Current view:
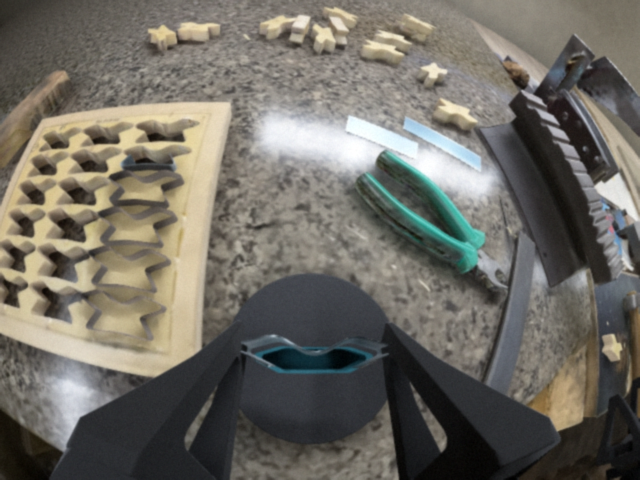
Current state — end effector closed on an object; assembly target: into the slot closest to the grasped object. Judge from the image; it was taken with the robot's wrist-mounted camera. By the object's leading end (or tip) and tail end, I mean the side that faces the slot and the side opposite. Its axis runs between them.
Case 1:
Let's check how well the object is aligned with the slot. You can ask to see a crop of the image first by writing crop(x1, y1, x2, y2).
crop(180, 250, 410, 480)
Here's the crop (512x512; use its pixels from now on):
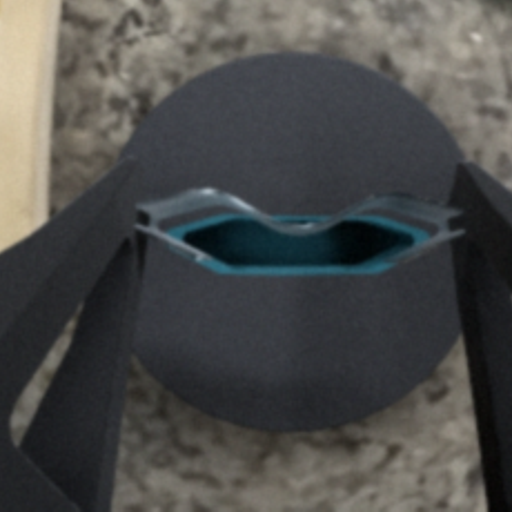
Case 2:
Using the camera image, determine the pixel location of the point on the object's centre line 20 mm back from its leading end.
(299, 228)
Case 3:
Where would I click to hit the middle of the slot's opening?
(301, 245)
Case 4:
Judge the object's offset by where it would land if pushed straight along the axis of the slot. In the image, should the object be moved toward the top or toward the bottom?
Bottom
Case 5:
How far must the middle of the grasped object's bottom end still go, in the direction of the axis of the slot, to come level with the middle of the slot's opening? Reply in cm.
Can't tell exactly when looking along the axis: about 3.00 to 4.70 cm. A look from the side would help.
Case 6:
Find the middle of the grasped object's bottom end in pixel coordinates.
(298, 233)
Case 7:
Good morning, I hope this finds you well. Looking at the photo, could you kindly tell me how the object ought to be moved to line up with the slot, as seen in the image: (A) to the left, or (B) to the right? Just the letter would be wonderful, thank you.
B
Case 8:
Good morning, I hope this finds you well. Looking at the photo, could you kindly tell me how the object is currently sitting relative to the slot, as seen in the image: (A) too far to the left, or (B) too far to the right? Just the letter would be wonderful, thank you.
A
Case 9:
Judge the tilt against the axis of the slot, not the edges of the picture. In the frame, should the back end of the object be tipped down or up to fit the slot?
down
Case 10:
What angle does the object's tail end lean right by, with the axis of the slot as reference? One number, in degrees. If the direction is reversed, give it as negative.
-9
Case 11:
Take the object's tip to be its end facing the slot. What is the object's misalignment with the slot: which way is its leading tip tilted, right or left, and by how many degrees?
Right, 9 degrees
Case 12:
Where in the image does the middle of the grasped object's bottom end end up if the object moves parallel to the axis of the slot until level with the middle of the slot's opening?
(276, 228)
